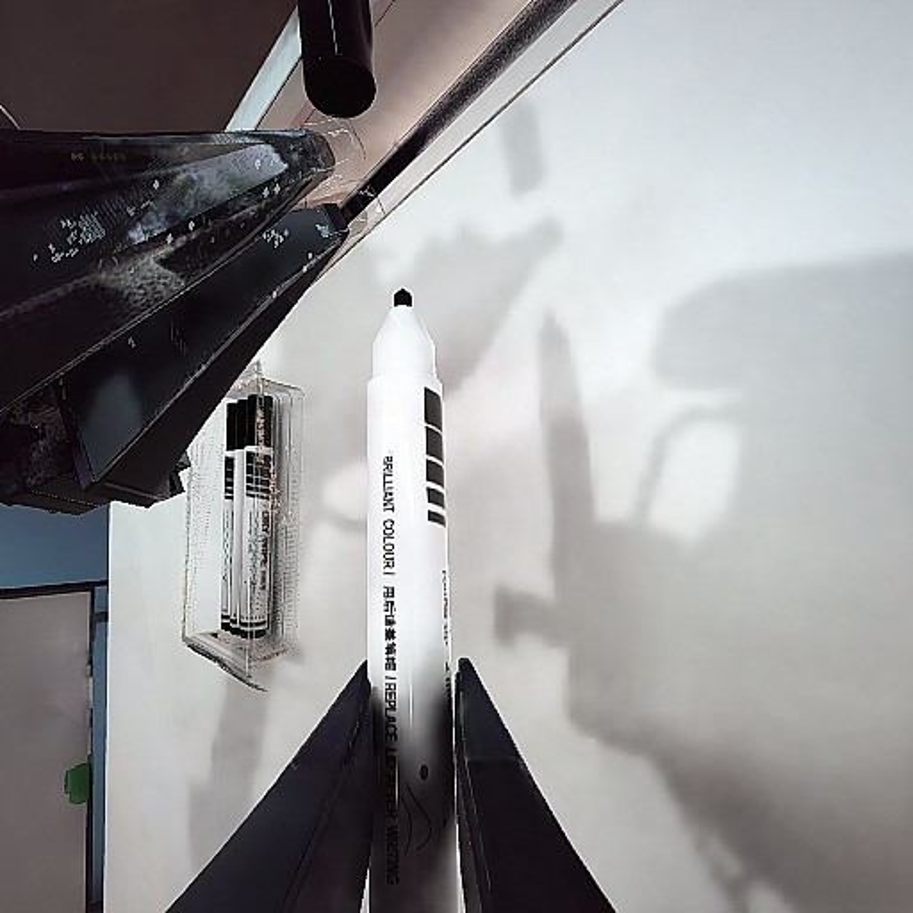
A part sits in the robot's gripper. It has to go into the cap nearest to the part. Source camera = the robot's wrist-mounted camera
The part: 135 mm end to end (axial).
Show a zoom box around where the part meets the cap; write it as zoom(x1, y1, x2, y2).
zoom(110, 0, 570, 460)
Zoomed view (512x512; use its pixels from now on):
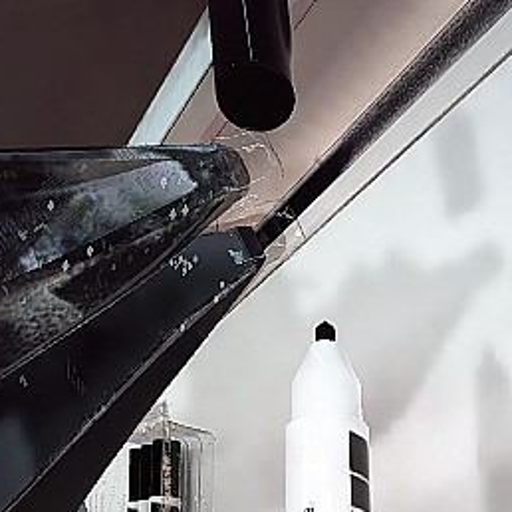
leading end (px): (324, 320)
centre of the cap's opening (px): (256, 99)
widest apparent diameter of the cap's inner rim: 73 px
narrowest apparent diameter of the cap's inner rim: 62 px
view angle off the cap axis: 42°
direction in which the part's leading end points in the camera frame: [-0.04, -0.97, 0.23]
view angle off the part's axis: 59°
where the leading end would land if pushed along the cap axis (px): (303, 148)
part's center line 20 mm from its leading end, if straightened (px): (336, 414)

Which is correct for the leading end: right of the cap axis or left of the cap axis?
right

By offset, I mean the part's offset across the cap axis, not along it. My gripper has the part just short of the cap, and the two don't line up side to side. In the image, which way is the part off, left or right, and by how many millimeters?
Right, 8.4 mm

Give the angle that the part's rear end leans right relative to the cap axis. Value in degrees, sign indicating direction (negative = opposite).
-5

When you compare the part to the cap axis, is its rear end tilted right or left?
left

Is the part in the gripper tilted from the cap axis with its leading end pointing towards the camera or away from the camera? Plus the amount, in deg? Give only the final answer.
0°

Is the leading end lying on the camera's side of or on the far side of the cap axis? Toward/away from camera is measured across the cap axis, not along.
far side

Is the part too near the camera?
No
